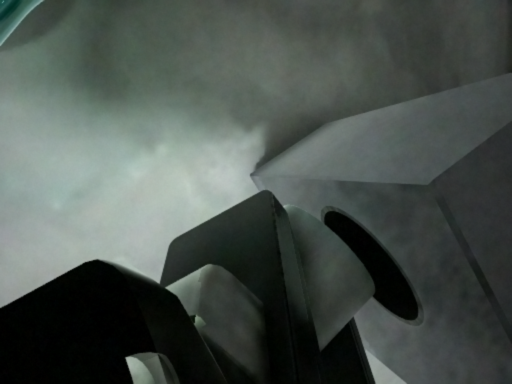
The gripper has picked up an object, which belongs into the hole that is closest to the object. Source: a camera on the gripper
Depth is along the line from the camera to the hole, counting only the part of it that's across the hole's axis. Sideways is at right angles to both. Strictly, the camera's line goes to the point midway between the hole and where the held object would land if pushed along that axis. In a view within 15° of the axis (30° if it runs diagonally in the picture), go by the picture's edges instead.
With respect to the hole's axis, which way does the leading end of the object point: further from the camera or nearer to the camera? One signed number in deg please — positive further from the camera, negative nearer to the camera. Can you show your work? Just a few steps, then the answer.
If it were straight, the object would be seen about 76° from end-on
It's seen about 75° from end-on
Its back end leans 76 - 75 = 1° nearer to the camera, so its leading end points further from the camera
Answer: +1
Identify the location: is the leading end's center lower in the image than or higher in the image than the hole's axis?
higher
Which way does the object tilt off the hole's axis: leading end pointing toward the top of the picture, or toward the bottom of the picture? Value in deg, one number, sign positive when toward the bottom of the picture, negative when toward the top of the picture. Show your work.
Leading end at (326, 249)
10 mm back along its center line: (289, 287)
If it were straight, that would be at (283, 281)
The difference has a component of 8.0 px toward the bottom of the picture
At about 5.63 px/mm, that's 8.0 / 5.63 = 1.4 mm
Its back end leans asin(1.4 / 10) = 8° that way, so its leading end points toward the top of the picture
Answer: -8
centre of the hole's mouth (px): (366, 264)
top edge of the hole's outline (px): (325, 213)
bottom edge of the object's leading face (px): (372, 294)
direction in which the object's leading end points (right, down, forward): [0.72, -0.65, 0.23]
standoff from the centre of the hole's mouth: 4.3 mm
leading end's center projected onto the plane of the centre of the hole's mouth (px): (344, 236)
